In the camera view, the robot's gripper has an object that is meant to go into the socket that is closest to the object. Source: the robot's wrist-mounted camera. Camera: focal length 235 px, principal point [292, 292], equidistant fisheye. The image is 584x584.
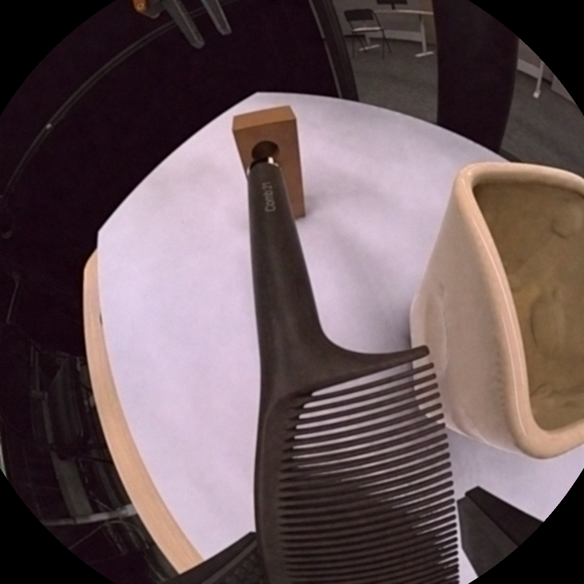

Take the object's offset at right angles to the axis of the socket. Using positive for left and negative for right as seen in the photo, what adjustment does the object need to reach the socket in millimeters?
-2.5 mm
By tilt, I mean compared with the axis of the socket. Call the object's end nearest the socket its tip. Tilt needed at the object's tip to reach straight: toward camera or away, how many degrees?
Toward, 5°
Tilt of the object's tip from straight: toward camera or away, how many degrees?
Away, 5°
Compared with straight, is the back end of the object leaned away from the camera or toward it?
Toward the camera
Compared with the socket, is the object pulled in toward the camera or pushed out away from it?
Pulled in
